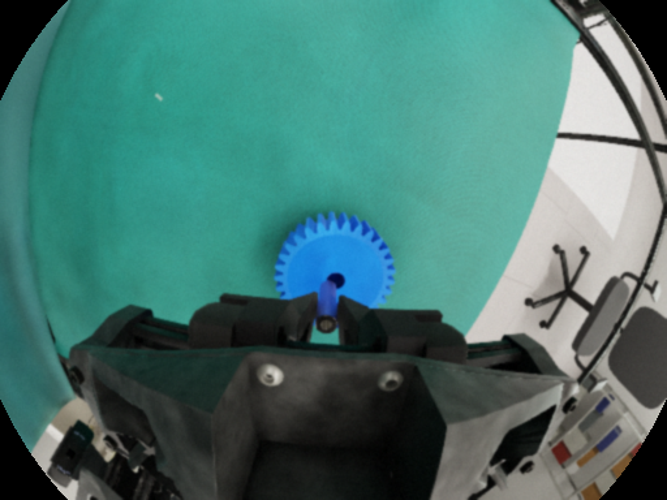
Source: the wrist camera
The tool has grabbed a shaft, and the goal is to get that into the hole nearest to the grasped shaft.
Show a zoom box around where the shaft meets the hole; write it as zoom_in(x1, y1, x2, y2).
zoom_in(260, 230, 400, 370)
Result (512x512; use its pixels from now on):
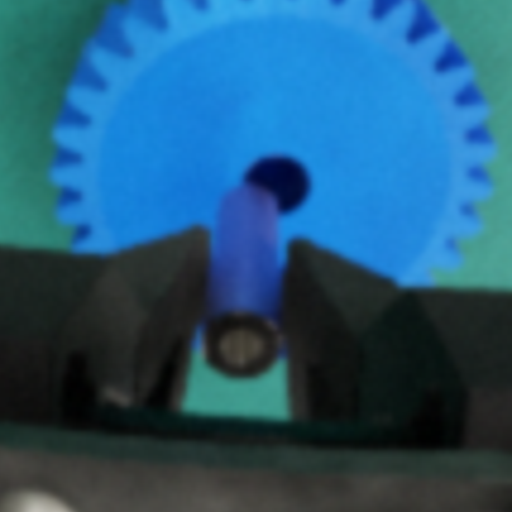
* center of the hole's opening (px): [276, 186]
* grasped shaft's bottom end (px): [248, 211]
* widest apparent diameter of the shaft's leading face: 61 px
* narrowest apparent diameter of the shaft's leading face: 56 px
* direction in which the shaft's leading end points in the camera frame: [0.00, -0.23, 0.97]
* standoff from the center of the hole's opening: 15 mm
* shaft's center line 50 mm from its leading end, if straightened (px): [258, 372]
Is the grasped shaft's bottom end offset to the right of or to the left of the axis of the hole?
left
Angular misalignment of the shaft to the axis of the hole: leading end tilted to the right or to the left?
right
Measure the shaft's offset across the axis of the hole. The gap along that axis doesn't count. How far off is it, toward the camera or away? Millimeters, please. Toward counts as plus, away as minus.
+3 mm
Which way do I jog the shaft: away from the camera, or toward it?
away
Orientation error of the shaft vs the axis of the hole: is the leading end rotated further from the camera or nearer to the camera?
further
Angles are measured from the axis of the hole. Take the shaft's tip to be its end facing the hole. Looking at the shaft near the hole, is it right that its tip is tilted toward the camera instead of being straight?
No
